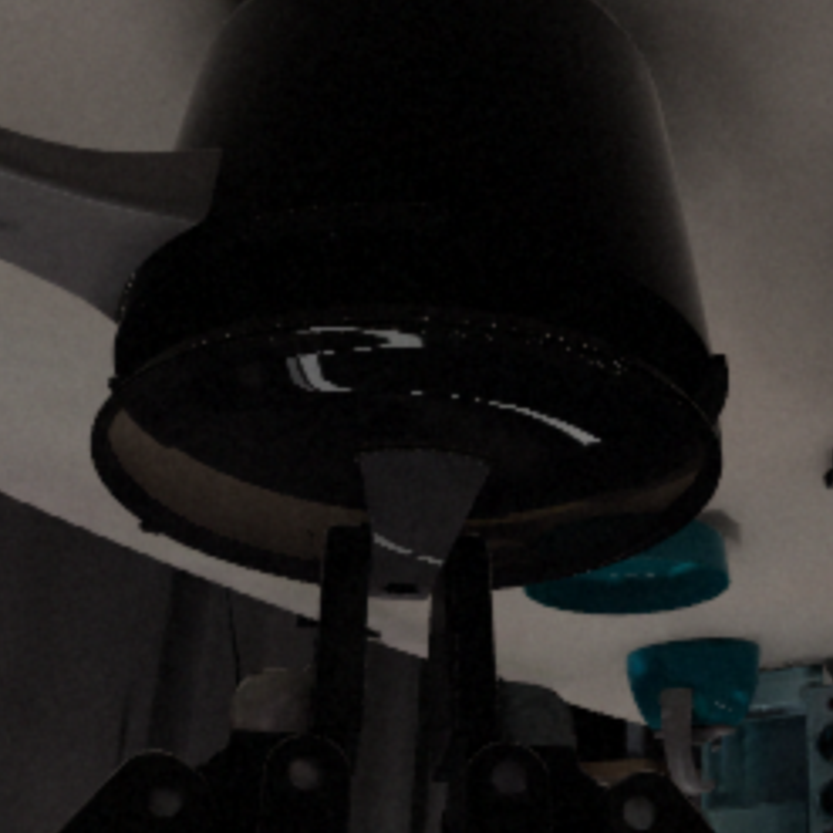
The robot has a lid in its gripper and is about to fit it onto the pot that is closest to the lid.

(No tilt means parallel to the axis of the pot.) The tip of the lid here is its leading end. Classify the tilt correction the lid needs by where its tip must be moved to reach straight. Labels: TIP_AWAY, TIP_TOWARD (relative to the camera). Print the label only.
TIP_TOWARD
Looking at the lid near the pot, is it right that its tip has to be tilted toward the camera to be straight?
Yes
